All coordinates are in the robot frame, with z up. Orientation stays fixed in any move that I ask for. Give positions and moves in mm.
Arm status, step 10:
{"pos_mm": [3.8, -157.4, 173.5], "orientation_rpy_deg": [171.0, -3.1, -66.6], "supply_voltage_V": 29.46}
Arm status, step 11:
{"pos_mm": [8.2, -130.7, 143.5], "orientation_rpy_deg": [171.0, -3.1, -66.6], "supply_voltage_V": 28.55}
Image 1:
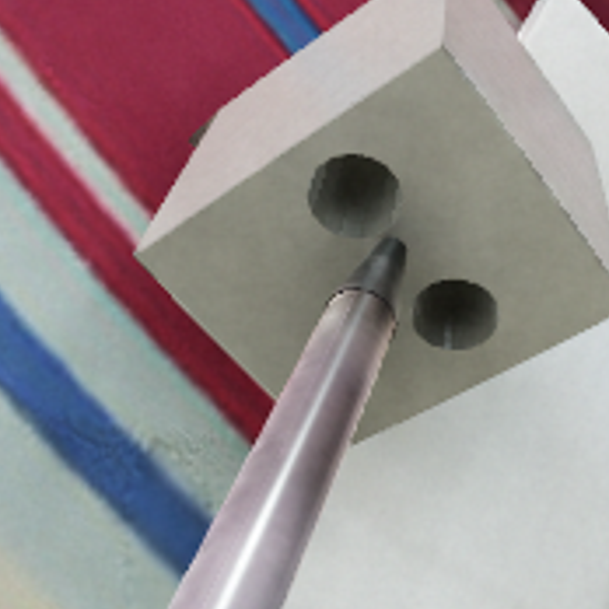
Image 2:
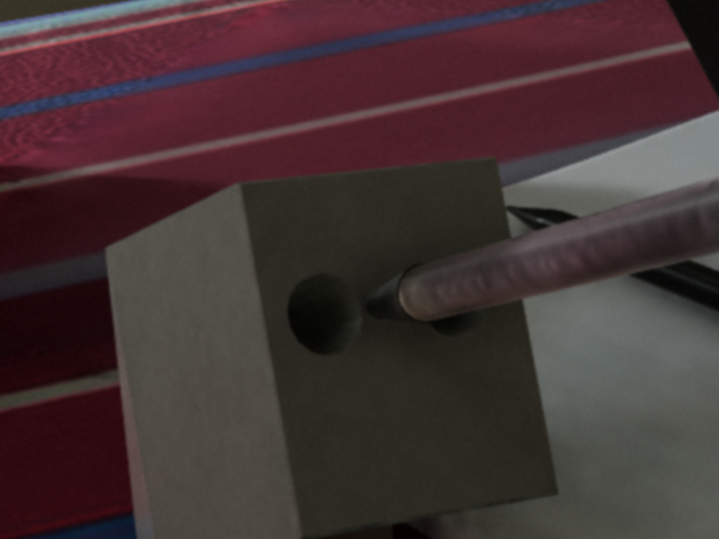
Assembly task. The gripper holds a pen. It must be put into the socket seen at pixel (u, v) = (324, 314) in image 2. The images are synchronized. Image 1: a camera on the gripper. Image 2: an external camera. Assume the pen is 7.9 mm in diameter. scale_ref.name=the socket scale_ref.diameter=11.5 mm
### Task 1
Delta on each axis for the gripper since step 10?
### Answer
[4.4, 26.7, -30.0]

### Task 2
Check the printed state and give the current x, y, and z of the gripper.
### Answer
[8.2, -130.7, 143.5]

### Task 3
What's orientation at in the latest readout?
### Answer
[171.0, -3.1, -66.6]
